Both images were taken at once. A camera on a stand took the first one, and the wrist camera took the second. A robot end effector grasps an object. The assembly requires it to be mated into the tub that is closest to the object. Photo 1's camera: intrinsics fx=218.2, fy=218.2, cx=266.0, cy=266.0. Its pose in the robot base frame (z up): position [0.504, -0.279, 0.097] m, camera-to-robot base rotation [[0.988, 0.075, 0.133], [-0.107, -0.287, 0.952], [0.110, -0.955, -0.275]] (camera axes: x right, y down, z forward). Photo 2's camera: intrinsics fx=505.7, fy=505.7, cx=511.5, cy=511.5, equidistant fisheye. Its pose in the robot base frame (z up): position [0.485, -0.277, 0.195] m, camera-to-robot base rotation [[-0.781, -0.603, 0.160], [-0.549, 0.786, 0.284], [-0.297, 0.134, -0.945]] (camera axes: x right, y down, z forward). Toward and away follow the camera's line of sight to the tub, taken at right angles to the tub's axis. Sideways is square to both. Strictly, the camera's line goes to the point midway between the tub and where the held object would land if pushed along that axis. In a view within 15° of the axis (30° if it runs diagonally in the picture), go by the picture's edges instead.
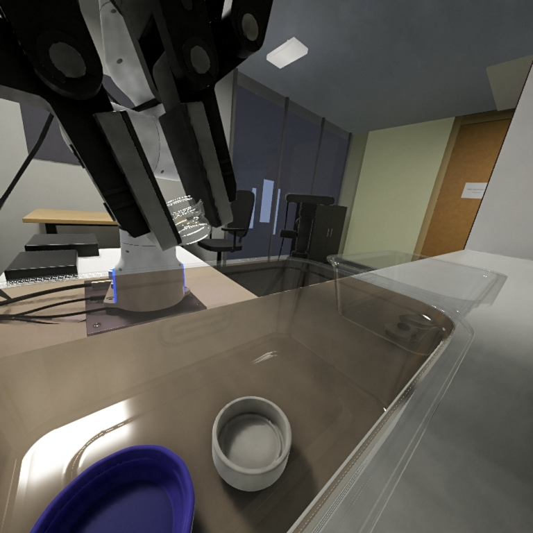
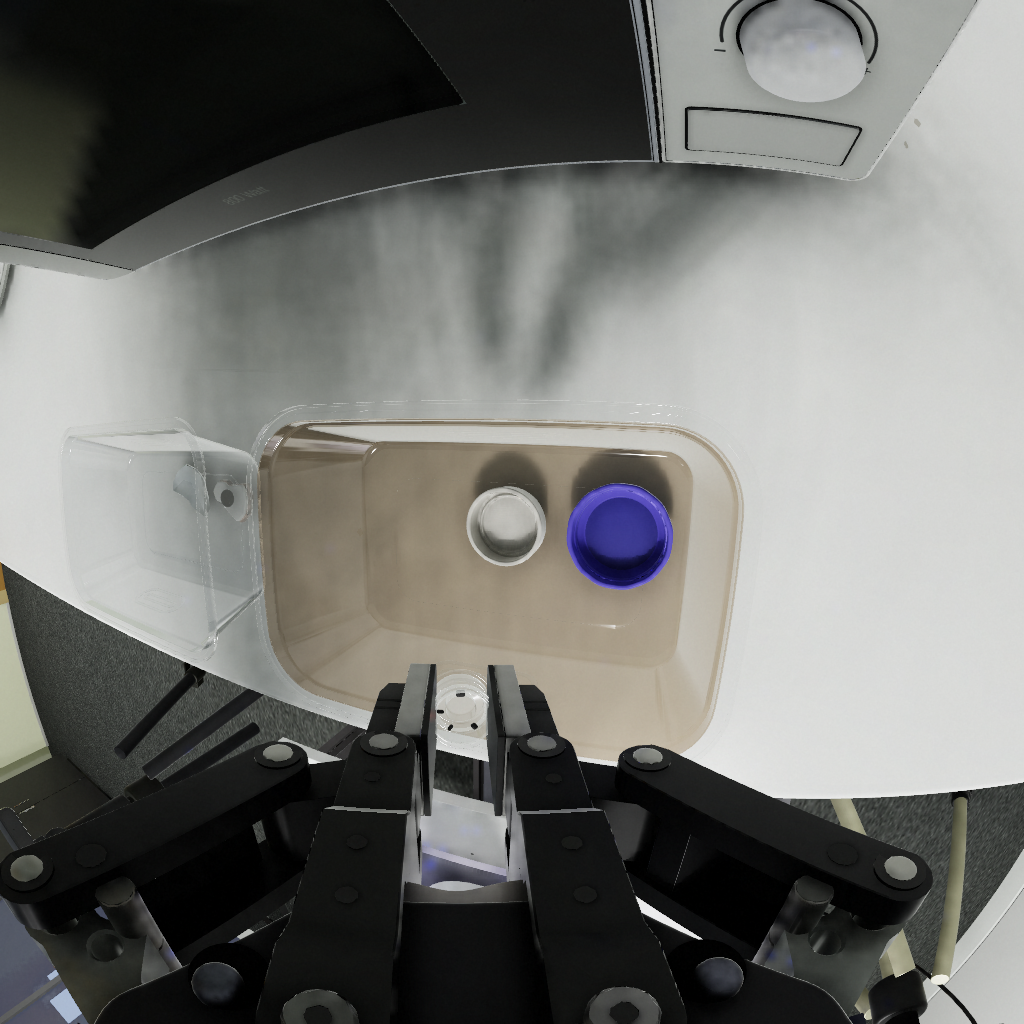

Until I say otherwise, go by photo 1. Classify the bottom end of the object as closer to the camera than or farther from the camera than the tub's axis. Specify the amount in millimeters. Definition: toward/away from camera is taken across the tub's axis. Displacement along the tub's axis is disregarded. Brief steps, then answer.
Photo 1: leading end at [191, 234], tub at [244, 305]
Photo 2: leading end at [459, 699], tub at [454, 591]
Let g be the gap along the axis, d the offset away from photo 1's camera, and s the offset to the right in photo 1
s ≈ -20.6 mm
In photo 1 it looks 25.4 mm out along the axis: 0.89 g + 0.44 d + 0.06 s = 25.4
In photo 2 it looks 16.0 mm out along the axis: 0.49 g + 0.8 d + 0.34 s = 16.0
Solving: g = 22.5 mm, d = 15.0 mm
Answer: Farther, 15.0 mm

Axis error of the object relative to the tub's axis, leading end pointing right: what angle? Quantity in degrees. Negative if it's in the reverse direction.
21

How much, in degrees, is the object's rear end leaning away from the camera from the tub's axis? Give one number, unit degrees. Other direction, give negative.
-17
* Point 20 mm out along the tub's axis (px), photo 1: [249, 252]
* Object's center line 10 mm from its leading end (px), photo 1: [180, 209]
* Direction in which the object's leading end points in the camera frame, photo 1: [0.20, 0.79, 0.57]
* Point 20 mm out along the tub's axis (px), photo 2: [424, 612]
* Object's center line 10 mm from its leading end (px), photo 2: [462, 716]
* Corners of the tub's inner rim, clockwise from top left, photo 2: [256, 422], [750, 429], [701, 772], [274, 682]
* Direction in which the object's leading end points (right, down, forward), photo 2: [-0.16, -0.09, 0.98]
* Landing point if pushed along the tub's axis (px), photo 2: [487, 666]
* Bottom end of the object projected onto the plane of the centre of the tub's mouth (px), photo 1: [191, 288]

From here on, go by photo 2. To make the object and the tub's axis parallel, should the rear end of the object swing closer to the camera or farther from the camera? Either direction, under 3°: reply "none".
Farther

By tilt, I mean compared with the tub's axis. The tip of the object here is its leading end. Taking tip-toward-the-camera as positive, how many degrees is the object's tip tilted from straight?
-21 degrees
